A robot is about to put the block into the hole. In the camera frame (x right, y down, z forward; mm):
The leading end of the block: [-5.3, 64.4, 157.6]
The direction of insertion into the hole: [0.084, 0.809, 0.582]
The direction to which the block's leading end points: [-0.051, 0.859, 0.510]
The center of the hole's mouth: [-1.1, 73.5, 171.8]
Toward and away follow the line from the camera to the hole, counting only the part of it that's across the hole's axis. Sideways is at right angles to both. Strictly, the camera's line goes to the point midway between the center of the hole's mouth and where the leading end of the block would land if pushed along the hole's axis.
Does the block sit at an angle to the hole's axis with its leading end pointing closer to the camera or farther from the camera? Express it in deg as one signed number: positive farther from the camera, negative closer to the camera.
-4
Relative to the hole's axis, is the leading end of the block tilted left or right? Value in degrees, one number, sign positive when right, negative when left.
-8
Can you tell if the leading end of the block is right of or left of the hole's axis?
Left
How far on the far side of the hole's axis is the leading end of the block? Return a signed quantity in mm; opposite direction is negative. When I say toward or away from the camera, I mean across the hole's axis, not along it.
-6
